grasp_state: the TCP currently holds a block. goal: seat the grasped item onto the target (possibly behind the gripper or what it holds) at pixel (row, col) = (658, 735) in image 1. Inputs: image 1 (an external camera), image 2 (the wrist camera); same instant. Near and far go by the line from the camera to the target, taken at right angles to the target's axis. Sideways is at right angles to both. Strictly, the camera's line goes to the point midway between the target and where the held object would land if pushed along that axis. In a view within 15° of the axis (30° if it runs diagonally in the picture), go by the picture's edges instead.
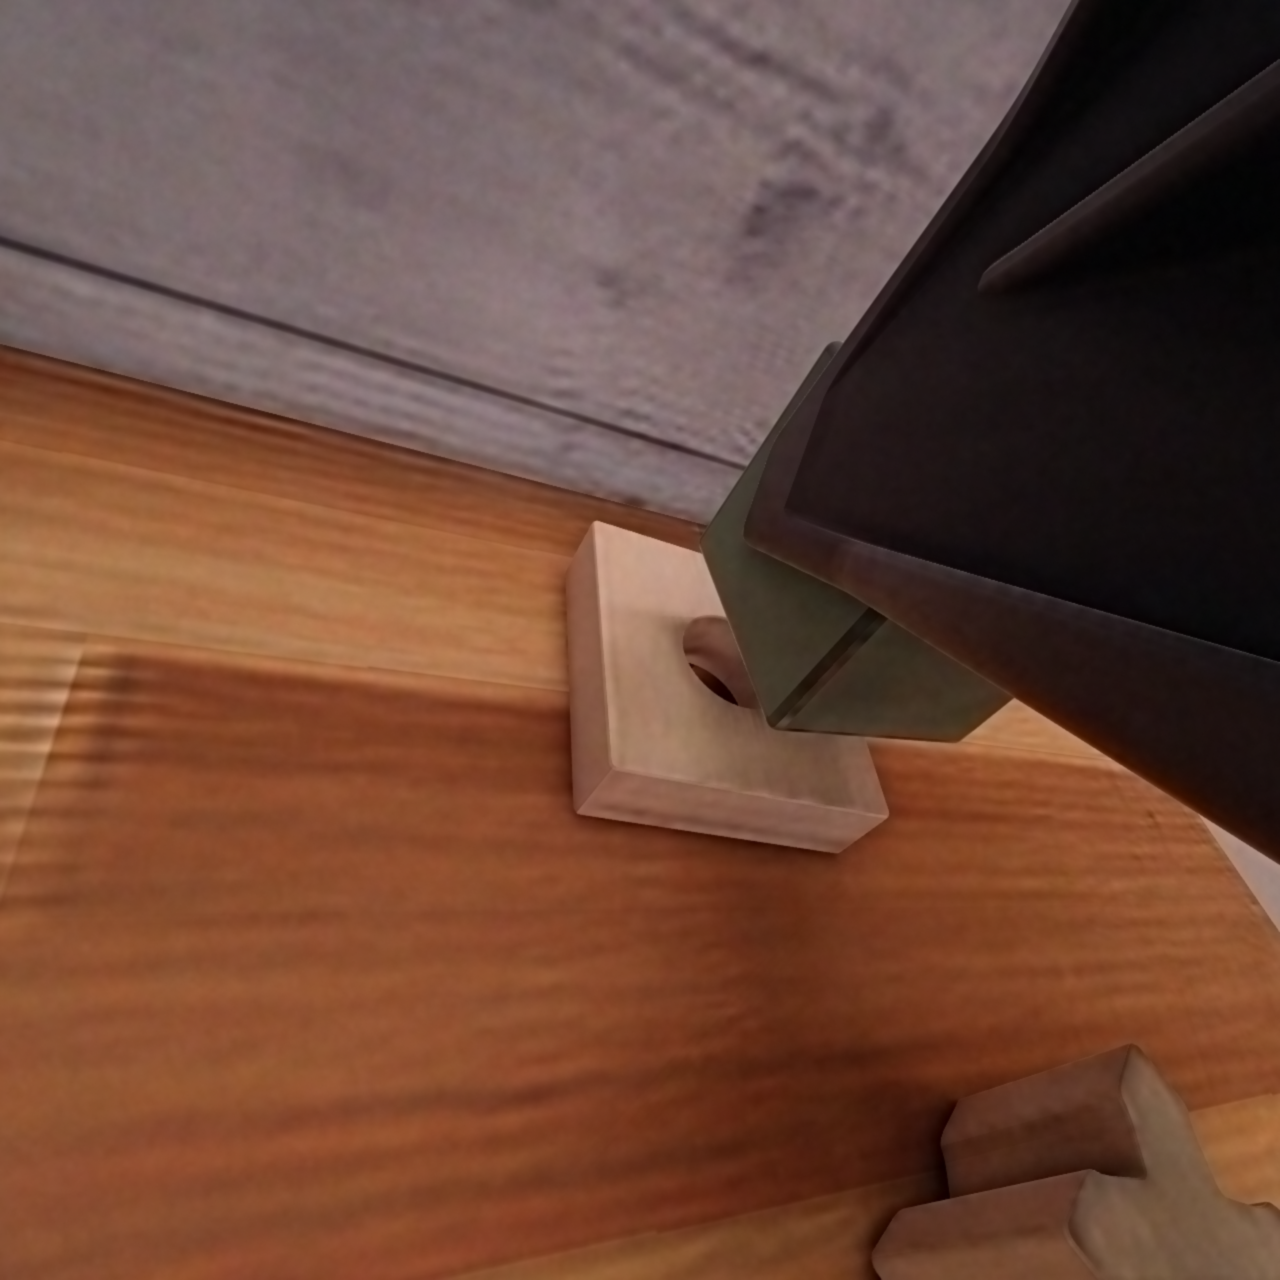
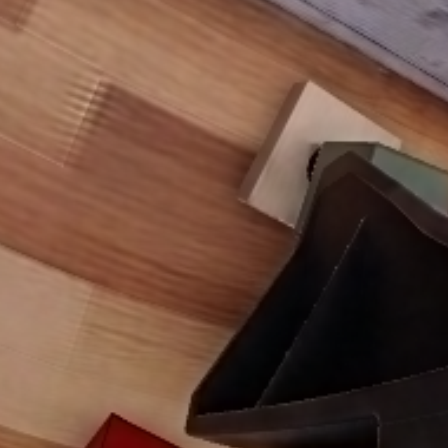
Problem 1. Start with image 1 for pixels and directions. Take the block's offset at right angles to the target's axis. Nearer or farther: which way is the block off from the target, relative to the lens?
Nearer

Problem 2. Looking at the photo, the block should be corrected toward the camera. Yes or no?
No

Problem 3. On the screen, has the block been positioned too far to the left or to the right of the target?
It has been positioned too far to the right.

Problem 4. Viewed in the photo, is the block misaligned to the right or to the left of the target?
Right

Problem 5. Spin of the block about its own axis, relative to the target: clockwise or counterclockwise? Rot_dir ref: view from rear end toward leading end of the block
Counterclockwise

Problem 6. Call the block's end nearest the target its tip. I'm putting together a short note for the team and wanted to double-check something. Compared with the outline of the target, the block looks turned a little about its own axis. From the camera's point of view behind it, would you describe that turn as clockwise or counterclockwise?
Counterclockwise
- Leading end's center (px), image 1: (822, 642)
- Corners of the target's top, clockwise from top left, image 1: (592, 517), (817, 587), (895, 816), (612, 767)
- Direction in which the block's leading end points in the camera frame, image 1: [-0.43, 0.63, 0.65]
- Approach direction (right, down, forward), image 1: [-0.44, 0.62, 0.65]
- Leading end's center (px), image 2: (347, 201)
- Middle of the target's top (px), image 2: (331, 170)
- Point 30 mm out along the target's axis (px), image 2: (382, 177)
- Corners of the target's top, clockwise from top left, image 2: (308, 79), (403, 140), (353, 254), (246, 203)
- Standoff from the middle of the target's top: 15.0 mm
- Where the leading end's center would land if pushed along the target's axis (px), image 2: (324, 196)
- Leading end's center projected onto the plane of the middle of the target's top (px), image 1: (758, 710)
